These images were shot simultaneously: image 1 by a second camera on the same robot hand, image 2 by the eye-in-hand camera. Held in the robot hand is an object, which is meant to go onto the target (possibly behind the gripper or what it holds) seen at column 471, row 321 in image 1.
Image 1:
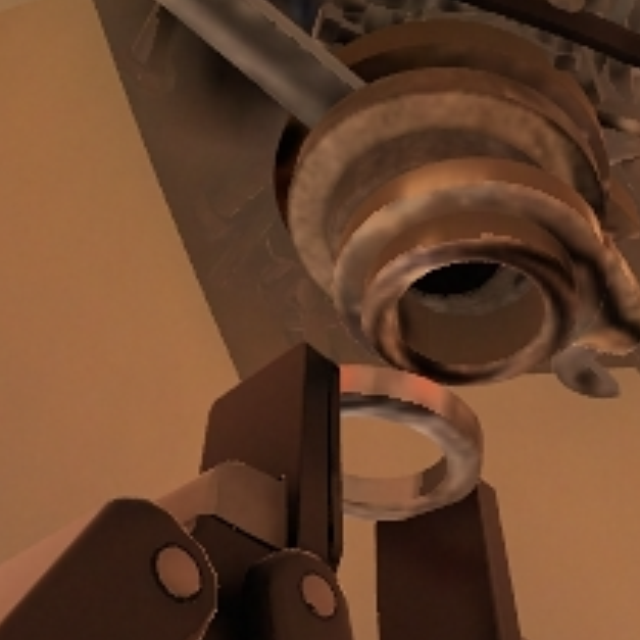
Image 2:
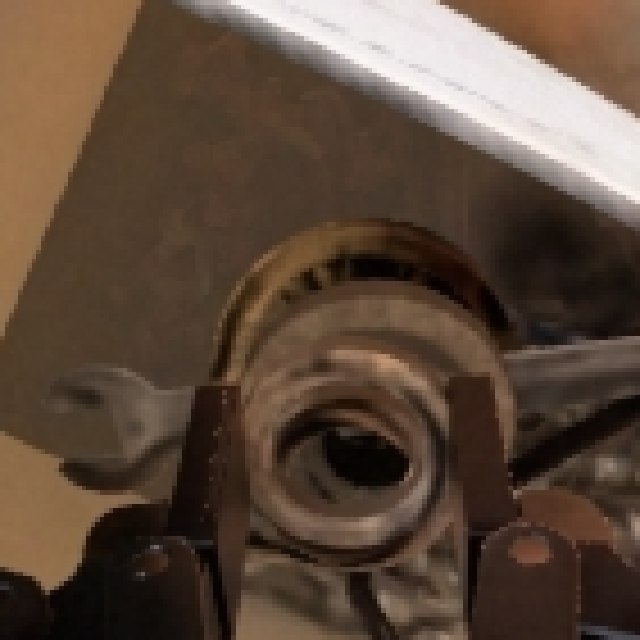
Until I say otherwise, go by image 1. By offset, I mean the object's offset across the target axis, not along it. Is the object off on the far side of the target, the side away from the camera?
Yes
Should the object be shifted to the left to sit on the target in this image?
No
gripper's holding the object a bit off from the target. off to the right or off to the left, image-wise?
to the left
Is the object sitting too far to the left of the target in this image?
Yes
